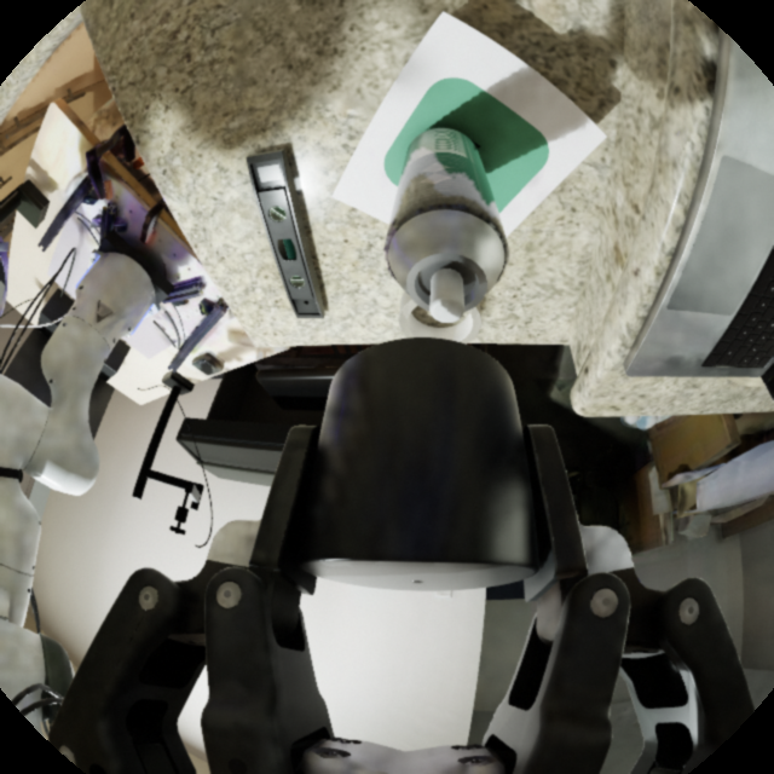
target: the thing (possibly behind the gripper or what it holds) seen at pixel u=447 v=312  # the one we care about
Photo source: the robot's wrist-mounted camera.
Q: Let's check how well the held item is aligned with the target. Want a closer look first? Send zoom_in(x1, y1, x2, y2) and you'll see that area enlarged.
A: zoom_in(320, 240, 660, 580)
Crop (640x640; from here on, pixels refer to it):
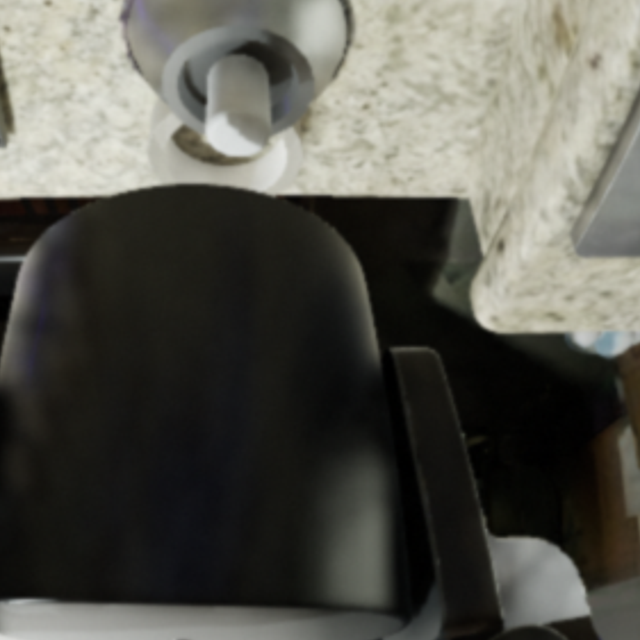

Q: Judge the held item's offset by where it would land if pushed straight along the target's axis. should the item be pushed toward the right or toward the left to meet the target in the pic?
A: toward the right

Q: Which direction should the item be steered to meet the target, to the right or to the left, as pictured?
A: It should be steered to the right.

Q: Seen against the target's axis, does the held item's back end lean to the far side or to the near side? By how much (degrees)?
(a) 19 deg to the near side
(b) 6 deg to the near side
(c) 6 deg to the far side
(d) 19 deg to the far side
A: b

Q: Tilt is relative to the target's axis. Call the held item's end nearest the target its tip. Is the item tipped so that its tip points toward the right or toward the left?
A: Its tip points toward the left.

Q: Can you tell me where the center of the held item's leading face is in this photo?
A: (191, 312)

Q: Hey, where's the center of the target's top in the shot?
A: (238, 137)

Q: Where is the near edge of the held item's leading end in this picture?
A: (188, 181)

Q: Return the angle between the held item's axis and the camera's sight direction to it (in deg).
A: 54

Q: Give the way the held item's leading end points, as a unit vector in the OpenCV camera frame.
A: [0.06, -0.77, 0.63]

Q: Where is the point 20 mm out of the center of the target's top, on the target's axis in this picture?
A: (238, 223)

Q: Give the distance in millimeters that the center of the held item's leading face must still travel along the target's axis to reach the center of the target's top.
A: 36.5 mm

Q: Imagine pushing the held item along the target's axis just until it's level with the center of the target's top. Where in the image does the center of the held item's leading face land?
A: (201, 137)
